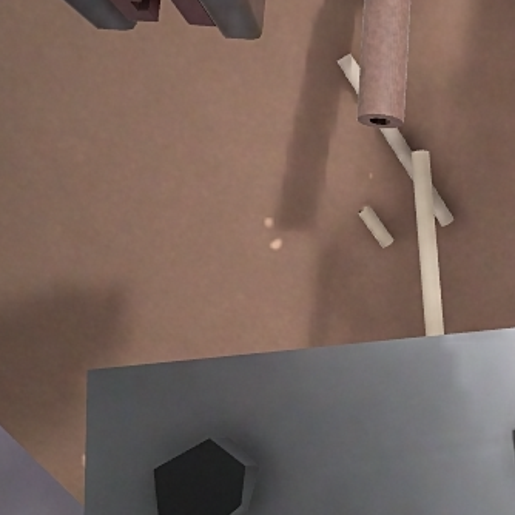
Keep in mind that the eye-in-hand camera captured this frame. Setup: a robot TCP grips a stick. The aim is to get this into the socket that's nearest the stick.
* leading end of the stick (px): [420, 152]
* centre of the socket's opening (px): [380, 121]
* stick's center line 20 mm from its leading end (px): [426, 233]
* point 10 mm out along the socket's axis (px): [377, 162]
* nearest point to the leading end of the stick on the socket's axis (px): [378, 146]
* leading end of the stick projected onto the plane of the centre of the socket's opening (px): [421, 128]

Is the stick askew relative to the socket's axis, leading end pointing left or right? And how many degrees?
7° left

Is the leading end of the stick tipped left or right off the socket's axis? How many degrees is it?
7° left

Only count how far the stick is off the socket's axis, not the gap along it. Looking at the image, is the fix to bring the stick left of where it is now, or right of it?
The fix is to bring it left.

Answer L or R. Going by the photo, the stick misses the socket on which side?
R
